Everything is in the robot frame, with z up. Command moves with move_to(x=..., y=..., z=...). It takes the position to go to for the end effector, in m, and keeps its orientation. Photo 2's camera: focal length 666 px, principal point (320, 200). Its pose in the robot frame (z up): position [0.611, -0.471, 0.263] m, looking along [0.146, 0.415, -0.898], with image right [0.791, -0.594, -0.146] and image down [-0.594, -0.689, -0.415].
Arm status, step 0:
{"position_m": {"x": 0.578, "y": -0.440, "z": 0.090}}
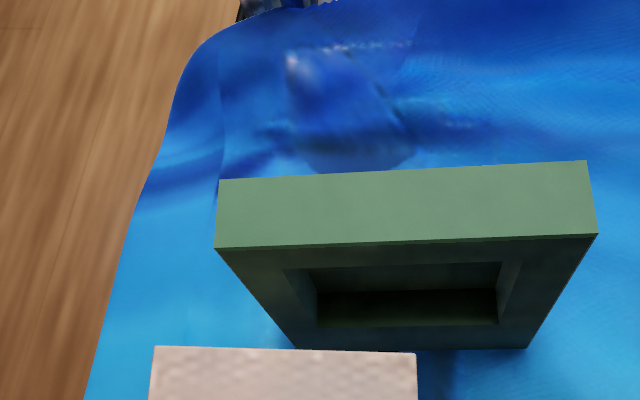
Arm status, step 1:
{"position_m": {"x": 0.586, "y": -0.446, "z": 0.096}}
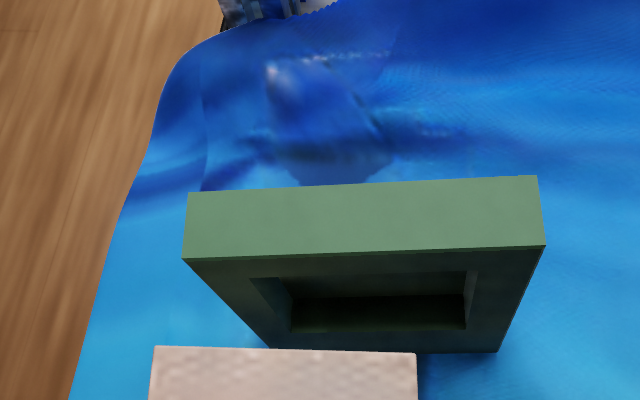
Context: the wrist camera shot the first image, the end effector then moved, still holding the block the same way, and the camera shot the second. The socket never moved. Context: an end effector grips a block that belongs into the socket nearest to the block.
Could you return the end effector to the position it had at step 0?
move_to(x=0.578, y=-0.440, z=0.090)
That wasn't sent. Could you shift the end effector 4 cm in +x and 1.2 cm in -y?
move_to(x=0.626, y=-0.458, z=0.096)
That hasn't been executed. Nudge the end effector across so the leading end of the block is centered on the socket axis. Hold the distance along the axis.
move_to(x=0.603, y=-0.459, z=0.077)
